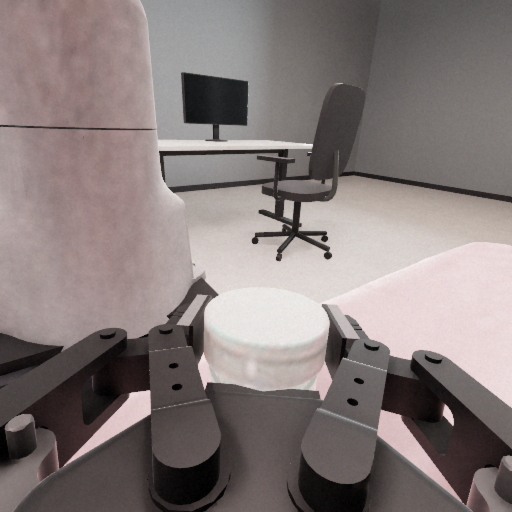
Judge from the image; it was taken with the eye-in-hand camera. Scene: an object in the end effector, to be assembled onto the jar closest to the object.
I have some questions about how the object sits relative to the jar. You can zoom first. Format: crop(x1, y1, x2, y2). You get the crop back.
crop(180, 280, 360, 460)
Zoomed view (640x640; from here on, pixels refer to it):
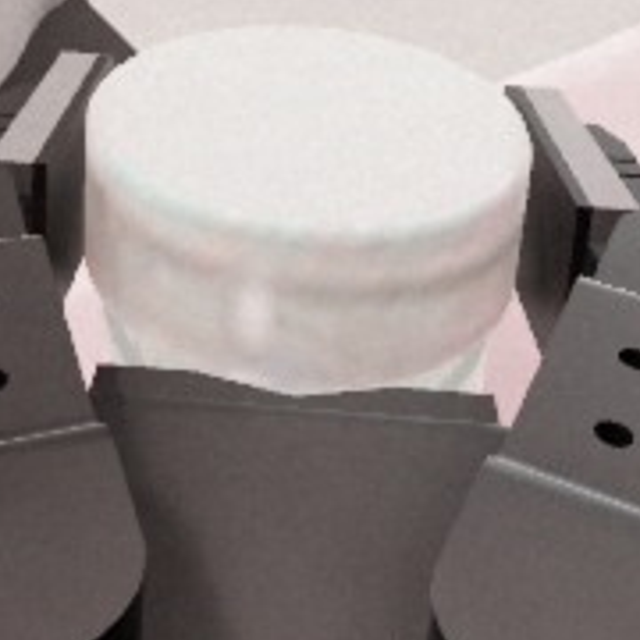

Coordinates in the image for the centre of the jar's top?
(296, 280)

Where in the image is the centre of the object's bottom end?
(298, 243)

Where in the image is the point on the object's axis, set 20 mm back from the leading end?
(308, 105)

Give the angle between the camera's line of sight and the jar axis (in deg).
48°

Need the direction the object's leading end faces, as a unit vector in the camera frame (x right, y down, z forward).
[-0.06, 0.96, 0.28]

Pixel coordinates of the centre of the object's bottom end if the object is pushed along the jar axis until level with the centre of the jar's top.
(296, 276)

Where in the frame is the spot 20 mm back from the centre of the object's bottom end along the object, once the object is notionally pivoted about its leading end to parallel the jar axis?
(306, 115)

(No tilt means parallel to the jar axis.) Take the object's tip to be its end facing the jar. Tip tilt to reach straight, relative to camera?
7° away from the camera.
